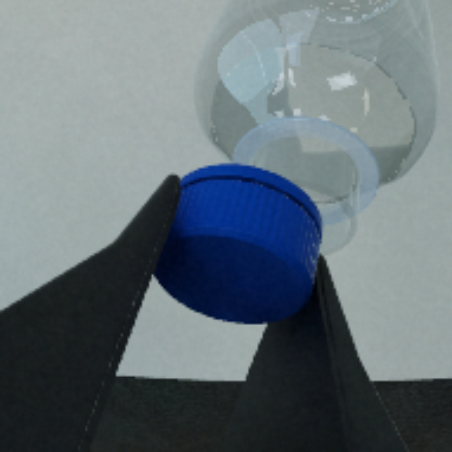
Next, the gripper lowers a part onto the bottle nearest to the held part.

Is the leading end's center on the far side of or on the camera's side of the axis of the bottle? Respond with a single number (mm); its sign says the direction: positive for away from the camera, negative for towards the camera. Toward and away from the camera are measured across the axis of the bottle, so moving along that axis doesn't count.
-2
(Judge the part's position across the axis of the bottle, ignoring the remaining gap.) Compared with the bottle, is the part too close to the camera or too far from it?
Too close
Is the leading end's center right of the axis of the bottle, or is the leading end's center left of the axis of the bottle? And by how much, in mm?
left, 10 mm
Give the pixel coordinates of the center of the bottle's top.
(297, 221)
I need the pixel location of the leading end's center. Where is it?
(244, 219)
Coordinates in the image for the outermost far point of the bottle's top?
(288, 256)
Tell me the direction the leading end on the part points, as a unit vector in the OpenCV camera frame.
[0.17, -0.72, 0.67]
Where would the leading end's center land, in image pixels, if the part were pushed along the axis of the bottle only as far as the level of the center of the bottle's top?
(248, 204)
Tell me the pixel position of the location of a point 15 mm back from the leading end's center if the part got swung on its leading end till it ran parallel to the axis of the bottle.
(229, 283)
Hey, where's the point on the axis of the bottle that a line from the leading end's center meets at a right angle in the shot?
(295, 236)
